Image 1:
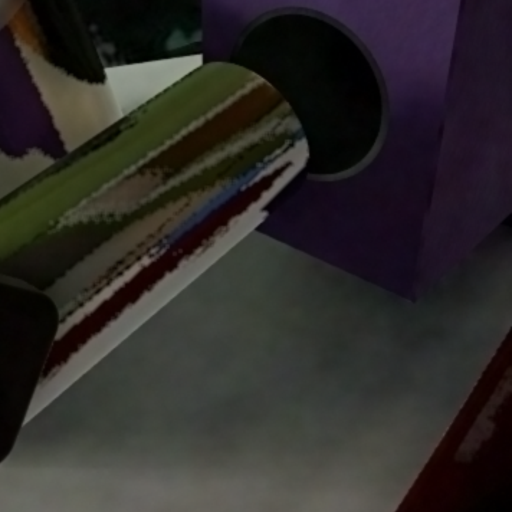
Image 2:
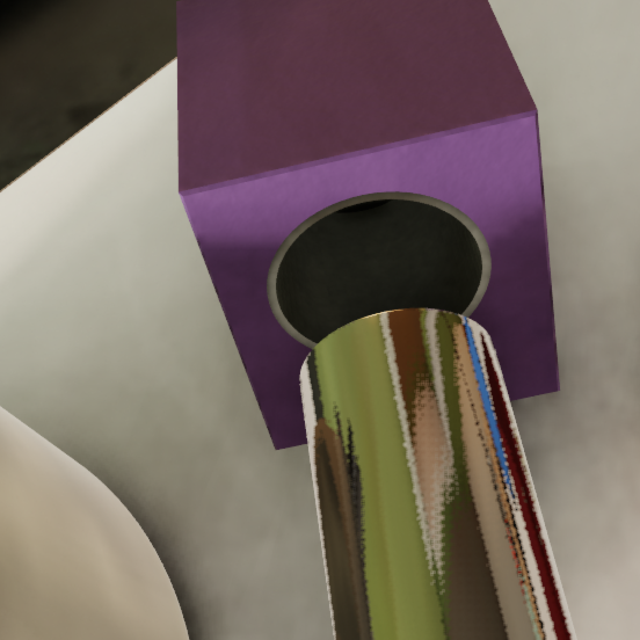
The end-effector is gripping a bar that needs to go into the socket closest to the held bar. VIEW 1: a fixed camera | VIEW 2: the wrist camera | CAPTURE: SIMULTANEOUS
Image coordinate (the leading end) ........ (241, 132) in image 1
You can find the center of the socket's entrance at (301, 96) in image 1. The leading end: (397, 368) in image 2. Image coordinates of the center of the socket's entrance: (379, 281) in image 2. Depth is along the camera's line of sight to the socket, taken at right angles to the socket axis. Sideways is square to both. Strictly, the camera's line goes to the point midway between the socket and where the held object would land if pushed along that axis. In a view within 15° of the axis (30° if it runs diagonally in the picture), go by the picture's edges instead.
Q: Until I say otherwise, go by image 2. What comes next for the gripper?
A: Tilt the bar's back end 8 degrees towards the camera, pivoting on its leading end. Then slide it straight in.
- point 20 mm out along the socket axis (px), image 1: (234, 135)
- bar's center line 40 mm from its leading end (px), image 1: (77, 256)
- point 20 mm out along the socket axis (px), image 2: (399, 377)
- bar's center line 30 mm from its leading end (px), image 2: (437, 564)
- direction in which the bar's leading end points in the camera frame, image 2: [-0.11, -0.76, 0.64]
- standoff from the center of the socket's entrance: 1.8 cm
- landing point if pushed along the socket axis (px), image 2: (379, 283)
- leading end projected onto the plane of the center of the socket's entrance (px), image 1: (301, 98)

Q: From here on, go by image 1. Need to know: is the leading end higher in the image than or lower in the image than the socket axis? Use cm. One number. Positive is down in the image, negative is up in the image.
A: 0.0
